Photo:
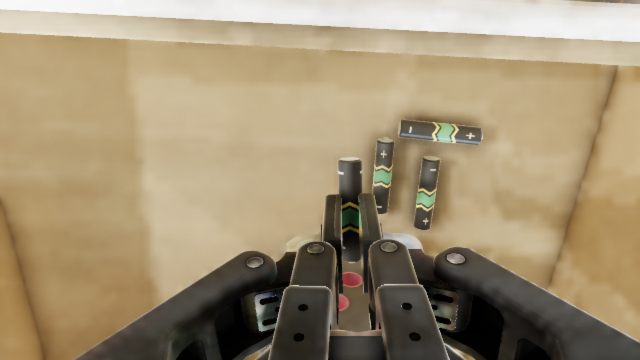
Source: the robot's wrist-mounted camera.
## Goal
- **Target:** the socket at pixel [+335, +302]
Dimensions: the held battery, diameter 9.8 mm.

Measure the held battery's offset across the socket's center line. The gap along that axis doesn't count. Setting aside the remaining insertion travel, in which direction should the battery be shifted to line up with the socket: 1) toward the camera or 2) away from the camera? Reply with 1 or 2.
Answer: 2
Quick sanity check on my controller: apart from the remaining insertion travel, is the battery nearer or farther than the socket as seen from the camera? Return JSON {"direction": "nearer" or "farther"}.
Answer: {"direction": "nearer"}
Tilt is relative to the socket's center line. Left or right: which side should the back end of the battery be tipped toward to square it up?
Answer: Right
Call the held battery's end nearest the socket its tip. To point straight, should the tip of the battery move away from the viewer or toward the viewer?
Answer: away
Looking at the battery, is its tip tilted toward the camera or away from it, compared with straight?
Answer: toward
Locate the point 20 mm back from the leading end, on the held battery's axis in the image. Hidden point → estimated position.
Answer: [350, 215]
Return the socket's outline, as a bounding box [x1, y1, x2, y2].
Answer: [323, 294, 347, 309]
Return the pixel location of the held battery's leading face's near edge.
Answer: [351, 265]
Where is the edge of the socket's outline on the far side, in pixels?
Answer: [336, 294]
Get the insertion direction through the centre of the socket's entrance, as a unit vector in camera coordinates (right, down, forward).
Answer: [-0.04, 0.92, 0.38]
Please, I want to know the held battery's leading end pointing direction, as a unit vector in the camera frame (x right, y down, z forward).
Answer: [0.04, 0.98, 0.21]
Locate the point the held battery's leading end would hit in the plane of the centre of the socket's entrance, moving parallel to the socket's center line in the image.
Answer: [347, 311]
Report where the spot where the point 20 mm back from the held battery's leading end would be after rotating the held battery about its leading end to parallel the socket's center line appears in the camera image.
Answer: [355, 219]
